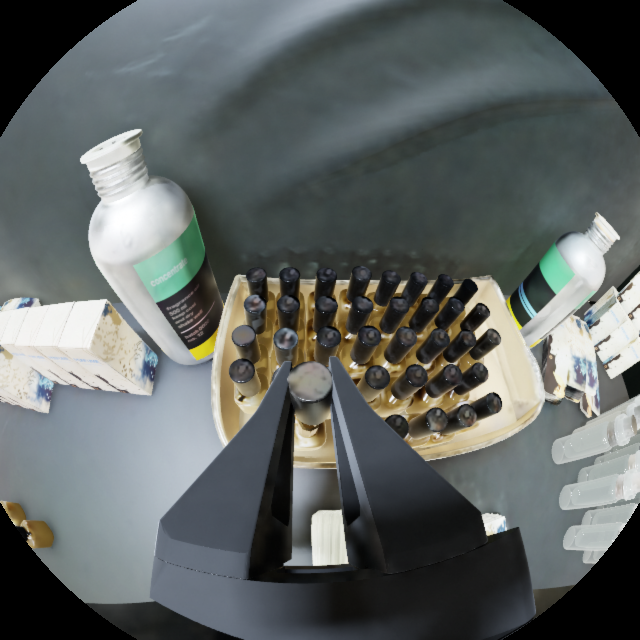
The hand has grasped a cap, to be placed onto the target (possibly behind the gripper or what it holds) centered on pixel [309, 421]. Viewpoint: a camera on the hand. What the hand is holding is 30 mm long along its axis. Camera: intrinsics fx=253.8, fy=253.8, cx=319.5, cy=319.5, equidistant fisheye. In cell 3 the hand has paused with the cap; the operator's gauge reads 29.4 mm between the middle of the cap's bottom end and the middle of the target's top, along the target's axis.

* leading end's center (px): (312, 408)
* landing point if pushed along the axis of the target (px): (309, 420)
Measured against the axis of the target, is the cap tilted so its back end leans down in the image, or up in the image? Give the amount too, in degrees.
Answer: up, 5.2 degrees
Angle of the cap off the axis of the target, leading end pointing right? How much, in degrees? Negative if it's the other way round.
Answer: +4.6
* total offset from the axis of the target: 0.1 mm
